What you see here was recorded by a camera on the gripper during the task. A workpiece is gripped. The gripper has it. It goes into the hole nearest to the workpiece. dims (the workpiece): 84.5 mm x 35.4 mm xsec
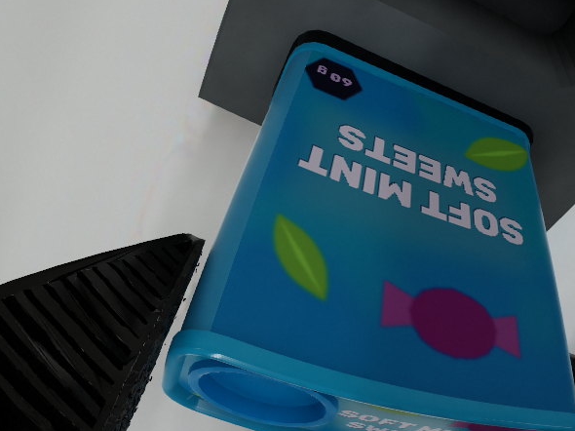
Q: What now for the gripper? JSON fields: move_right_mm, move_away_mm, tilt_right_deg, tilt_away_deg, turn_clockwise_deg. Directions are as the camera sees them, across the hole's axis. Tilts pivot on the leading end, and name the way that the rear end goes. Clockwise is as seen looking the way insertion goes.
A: {"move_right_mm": 0.7, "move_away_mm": -1.9, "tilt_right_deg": -1, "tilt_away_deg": 1, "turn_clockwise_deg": 1}

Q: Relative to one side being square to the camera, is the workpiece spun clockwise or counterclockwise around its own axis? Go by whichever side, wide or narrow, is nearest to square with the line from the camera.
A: clockwise

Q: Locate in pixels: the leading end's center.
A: (401, 128)

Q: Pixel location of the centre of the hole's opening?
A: (404, 121)

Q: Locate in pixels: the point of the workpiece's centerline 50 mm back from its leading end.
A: (391, 249)

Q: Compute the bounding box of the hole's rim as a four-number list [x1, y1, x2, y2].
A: [265, 20, 544, 199]

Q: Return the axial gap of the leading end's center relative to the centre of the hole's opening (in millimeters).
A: 1.7 mm

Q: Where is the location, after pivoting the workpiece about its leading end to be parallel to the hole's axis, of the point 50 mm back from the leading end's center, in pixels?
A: (390, 250)

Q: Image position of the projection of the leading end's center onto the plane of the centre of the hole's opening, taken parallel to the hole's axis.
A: (401, 125)

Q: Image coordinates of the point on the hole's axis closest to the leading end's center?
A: (404, 124)
